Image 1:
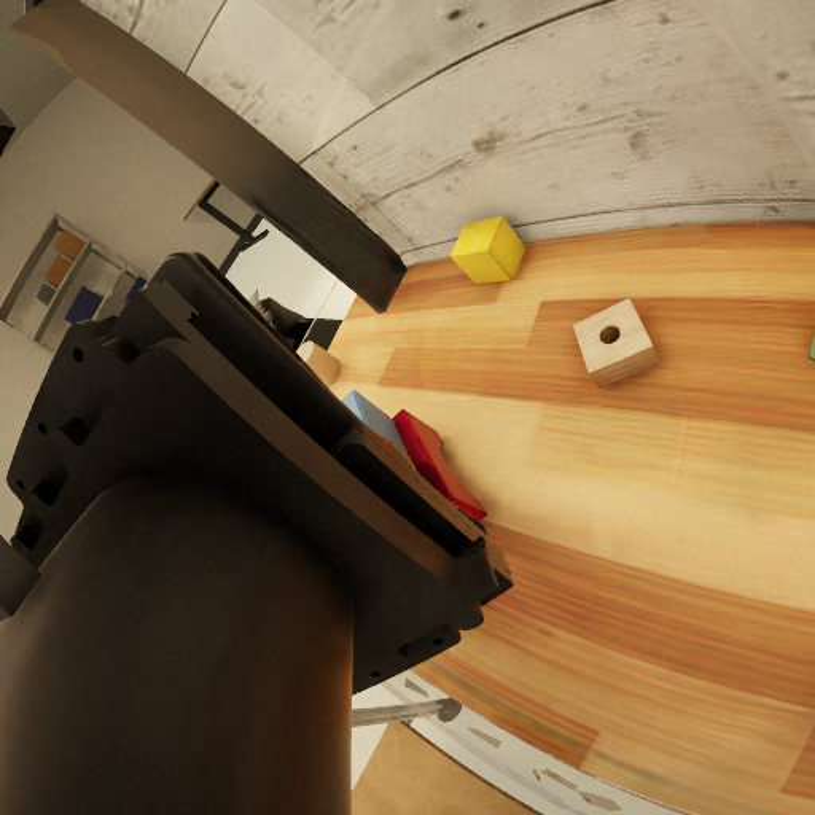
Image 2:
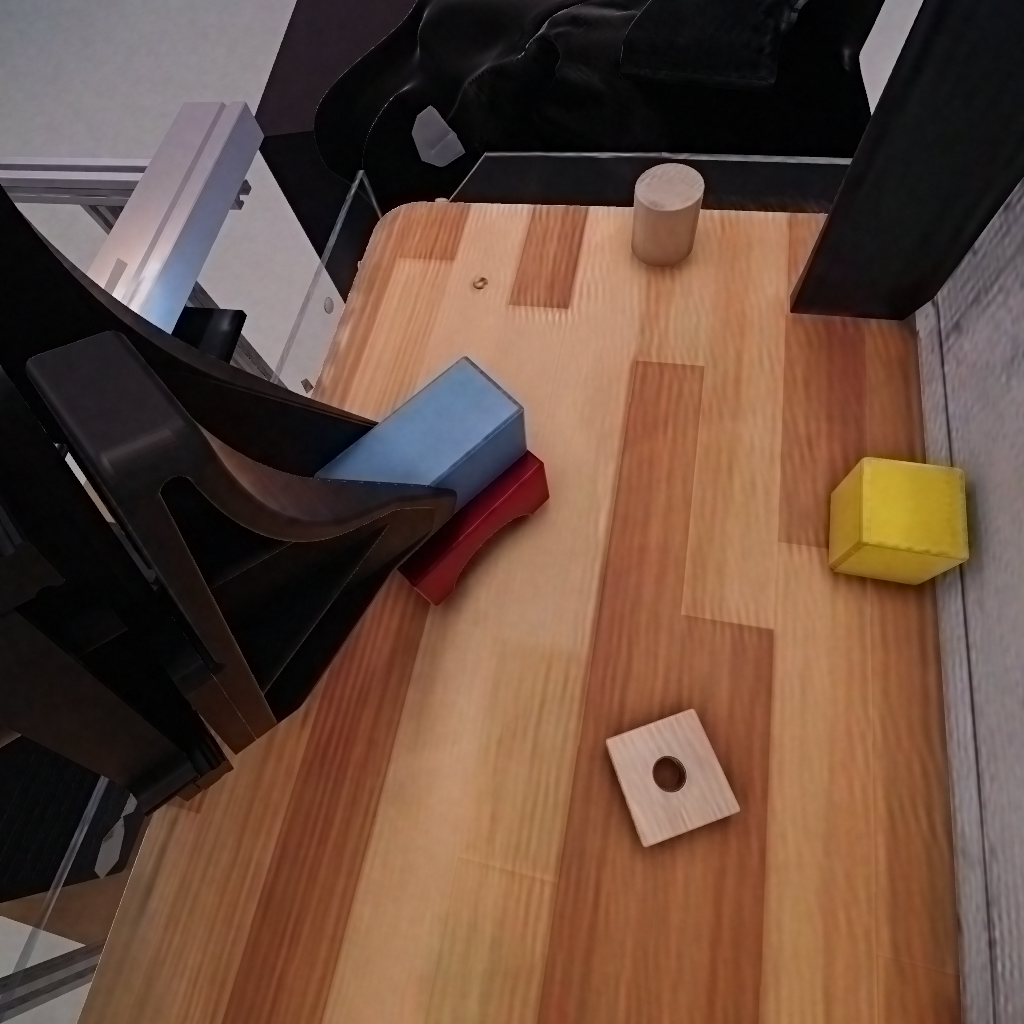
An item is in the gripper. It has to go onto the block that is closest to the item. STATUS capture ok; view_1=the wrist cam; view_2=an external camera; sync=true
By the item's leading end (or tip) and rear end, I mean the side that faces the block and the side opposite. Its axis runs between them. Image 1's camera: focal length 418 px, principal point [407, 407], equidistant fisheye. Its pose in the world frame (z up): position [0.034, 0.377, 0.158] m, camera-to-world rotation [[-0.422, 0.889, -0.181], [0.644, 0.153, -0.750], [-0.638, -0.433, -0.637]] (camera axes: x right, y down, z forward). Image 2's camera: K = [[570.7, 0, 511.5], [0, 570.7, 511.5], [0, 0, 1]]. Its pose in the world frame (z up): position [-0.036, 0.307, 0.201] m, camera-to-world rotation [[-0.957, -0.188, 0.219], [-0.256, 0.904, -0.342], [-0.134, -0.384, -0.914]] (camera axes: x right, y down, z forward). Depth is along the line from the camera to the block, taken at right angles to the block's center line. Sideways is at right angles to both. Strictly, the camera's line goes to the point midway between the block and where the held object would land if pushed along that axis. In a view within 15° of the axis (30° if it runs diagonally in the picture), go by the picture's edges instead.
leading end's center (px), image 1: [387, 477]
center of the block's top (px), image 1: [401, 468]
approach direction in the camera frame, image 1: [0.64, 0.43, 0.64]
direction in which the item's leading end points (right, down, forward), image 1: [0.60, 0.49, 0.63]
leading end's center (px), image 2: [436, 480]
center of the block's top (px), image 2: [452, 495]
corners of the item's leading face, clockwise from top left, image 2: [343, 510], [476, 401], [529, 450], [393, 568]
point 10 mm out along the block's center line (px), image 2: [444, 482]
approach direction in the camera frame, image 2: [0.13, 0.38, 0.91]
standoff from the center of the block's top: 1.8 mm
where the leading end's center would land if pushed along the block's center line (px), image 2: [438, 482]
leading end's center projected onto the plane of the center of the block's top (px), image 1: [390, 479]
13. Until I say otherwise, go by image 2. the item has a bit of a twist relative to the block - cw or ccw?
cw
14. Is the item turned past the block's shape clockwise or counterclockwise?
clockwise
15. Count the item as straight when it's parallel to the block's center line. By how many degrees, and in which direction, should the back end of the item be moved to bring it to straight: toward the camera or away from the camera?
3°, away from the camera
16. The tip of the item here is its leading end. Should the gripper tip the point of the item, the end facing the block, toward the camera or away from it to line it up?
Toward the camera
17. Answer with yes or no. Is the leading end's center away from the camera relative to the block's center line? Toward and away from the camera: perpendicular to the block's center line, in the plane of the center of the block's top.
yes
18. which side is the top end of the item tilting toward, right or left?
right
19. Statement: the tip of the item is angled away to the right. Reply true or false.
false
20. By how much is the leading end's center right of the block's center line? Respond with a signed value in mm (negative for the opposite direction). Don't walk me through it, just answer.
-1.9
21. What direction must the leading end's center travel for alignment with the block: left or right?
right
